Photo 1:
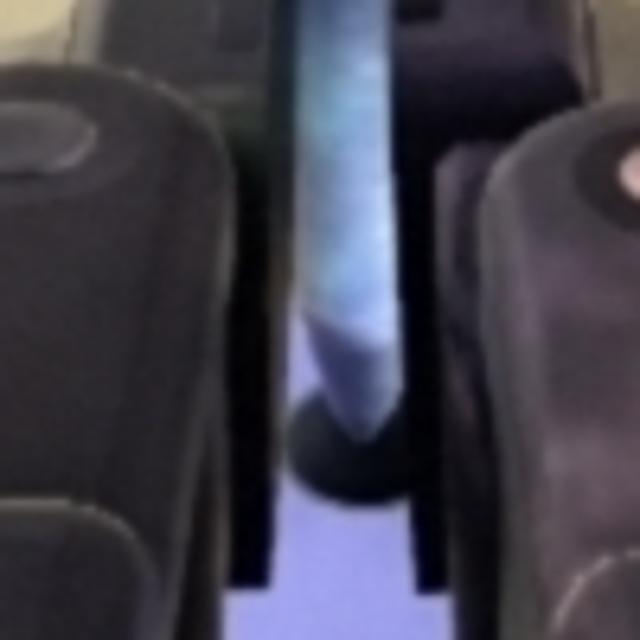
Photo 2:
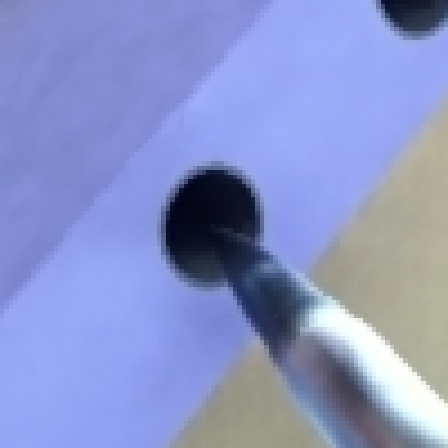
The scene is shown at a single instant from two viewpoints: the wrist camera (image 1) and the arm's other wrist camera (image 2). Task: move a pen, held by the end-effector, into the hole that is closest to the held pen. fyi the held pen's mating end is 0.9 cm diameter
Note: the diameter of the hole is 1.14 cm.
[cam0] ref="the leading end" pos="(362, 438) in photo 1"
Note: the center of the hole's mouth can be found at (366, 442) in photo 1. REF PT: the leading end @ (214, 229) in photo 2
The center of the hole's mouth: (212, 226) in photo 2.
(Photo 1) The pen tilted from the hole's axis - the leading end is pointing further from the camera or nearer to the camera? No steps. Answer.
further
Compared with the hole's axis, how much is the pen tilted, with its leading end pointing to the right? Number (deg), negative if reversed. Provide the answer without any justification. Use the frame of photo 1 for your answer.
0
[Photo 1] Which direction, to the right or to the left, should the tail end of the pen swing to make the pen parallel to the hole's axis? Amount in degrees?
0°
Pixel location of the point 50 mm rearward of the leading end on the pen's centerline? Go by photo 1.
(360, 115)
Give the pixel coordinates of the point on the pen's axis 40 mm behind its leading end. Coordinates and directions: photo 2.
(378, 417)
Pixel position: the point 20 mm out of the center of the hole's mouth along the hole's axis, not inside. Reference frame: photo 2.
(339, 258)
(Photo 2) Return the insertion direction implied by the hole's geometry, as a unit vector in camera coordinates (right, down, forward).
[-0.63, -0.10, 0.77]
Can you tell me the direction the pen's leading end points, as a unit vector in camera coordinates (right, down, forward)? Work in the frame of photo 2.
[-0.39, -0.32, 0.86]
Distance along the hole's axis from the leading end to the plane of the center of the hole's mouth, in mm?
1 mm
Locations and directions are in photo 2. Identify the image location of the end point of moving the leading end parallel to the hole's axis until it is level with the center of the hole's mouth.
(208, 228)
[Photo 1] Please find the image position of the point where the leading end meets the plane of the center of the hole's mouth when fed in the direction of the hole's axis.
(362, 448)
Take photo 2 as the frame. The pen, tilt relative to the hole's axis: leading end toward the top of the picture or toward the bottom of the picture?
up
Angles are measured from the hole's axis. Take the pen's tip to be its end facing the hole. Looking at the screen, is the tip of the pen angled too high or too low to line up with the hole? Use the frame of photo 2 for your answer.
Too high
